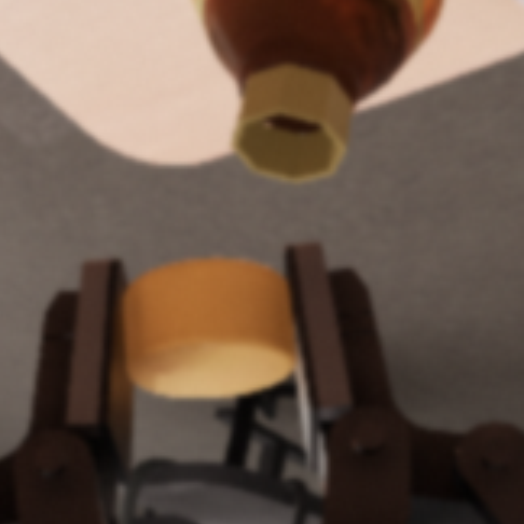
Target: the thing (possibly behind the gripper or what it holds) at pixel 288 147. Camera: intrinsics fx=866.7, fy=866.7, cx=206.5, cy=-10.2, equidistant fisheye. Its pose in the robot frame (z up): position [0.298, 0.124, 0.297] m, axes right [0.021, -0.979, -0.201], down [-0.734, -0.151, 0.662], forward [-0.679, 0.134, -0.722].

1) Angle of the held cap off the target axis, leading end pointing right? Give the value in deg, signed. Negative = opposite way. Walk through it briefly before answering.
Leading end at [206, 293]
10 mm back along its center line: [209, 342]
If it were straight, that would be at [195, 340]
The difference has a component of 14.7 px right
At about 5.56 px/mm, that's 14.7 / 5.56 = 2.6 mm
Its back end leans asin(2.6 / 10) = 15° that way, so its leading end points left
Answer: -15
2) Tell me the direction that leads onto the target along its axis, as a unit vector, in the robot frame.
[0.00, 0.00, -1.00]
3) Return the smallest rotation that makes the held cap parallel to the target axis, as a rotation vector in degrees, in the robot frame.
[-15, 2, 0]
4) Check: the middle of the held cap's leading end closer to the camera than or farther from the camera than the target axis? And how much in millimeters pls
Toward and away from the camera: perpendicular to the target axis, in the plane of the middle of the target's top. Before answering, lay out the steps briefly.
Leading end at [206, 293], target at [288, 147]
Gap along the axis ≈ 40.1 mm
Pushed straight on, it lands at [244, 129]
Its miss has a component of 9.8 px closer to the camera
Scale that way ≈ 2.84 px/mm
Offset = 9.8 / 2.84 = 3.5 mm
Answer: 3.5 mm closer
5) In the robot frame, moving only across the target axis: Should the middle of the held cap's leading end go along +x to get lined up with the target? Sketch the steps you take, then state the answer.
Move right ≈ 10.0 mm, along [-0.05, -1.00, 0.00]
Move farther from the camera ≈ 3.5 mm, along [-1.00, 0.05, 0.00]
x: 10.0 × -0.05 + 3.5 × -1.0 = -4.0 mm
Answer: No
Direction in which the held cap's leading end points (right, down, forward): [-0.06, -0.70, 0.71]
